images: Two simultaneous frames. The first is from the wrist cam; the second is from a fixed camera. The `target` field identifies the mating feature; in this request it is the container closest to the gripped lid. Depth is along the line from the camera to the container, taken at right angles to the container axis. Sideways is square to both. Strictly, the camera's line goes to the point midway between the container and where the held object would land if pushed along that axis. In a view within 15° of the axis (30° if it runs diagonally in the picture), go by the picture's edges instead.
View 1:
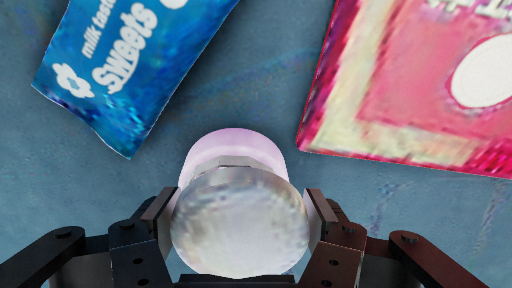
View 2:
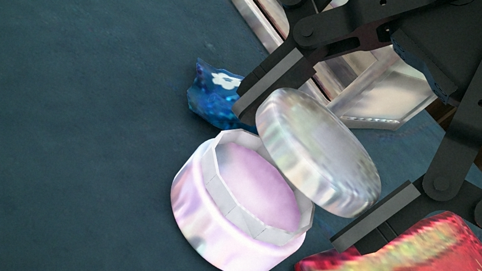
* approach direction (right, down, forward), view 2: [-0.59, 0.63, 0.50]

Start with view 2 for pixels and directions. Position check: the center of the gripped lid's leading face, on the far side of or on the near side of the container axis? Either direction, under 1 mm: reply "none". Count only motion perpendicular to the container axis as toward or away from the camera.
far side

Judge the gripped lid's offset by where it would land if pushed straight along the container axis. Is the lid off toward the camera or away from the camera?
away from the camera
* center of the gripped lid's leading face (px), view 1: (241, 221)
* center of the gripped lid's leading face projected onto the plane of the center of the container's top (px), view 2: (282, 182)
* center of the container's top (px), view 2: (265, 178)
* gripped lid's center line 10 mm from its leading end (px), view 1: (240, 238)

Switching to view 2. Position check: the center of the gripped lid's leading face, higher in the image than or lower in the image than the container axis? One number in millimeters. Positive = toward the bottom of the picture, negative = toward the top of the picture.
6.3

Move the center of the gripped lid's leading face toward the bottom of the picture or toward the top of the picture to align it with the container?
up
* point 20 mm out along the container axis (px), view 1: (231, 236)
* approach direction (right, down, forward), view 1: [-0.02, -0.54, 0.84]
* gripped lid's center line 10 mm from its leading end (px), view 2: (329, 140)
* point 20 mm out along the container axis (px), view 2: (297, 148)

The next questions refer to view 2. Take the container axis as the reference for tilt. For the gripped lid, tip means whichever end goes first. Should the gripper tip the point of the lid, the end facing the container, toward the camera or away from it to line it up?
Away from it

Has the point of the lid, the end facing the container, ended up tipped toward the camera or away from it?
Toward the camera
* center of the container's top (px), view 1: (232, 206)
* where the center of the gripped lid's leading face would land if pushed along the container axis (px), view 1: (241, 193)
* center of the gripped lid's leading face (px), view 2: (311, 156)

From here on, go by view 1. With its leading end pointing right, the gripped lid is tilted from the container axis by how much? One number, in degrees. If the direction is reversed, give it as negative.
0
